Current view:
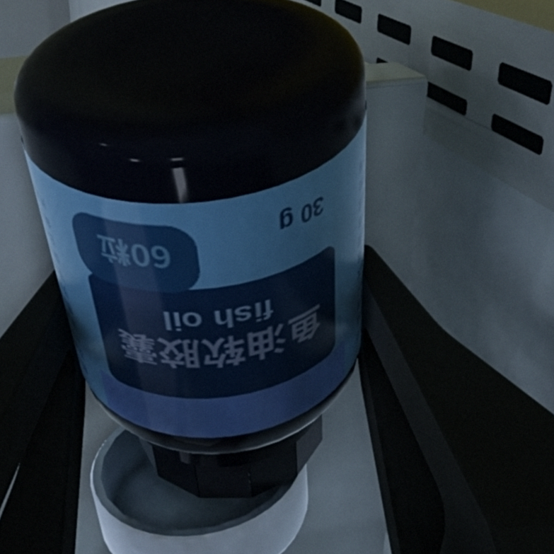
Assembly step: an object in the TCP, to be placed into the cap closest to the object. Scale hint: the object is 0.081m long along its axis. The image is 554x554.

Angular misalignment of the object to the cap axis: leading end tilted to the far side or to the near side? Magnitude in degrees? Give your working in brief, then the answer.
Leading end at x=232, y=422
50 mm back along its center line: x=209, y=223
If it were straight, that would be at x=204, y=196
The difference has a component of 22.1 px to the near side
At about 2.4 px/mm, that's 22.1 / 2.4 = 9.2 mm
Its tail end leans asin(9.2 / 50) = 11° that way, so its leading end points to the far side
Final answer: 11 degrees to the far side
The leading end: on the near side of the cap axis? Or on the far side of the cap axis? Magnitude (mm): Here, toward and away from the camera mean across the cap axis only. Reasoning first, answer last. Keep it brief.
Leading end at x=232, y=422, cap at x=198, y=457
Gap along the axis ≈ 4.4 mm
Pushed straight in, it lands at x=234, y=440
Its miss has a component of 11.2 px to the far side
Scale that way ≈ 3.24 px/mm
Offset = 11.2 / 3.24 = 3.5 mm
Final answer: 3.5 mm to the far side
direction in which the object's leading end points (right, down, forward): [0.05, 0.79, 0.61]
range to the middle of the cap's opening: 17.9 cm
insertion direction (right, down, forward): [0.08, 0.89, 0.45]
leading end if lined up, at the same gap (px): x=195, y=439
